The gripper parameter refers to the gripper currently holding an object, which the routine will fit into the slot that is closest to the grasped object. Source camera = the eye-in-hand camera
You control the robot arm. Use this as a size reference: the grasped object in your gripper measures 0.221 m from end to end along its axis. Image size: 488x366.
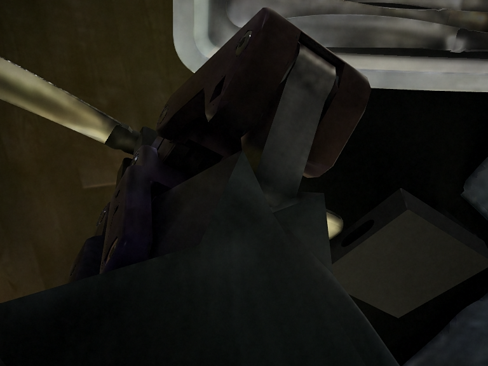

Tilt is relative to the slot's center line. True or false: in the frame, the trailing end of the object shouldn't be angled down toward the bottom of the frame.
True
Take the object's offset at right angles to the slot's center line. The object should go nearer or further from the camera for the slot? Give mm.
Nearer, 10.0 mm.
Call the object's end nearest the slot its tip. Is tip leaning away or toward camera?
away
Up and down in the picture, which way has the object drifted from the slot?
Down
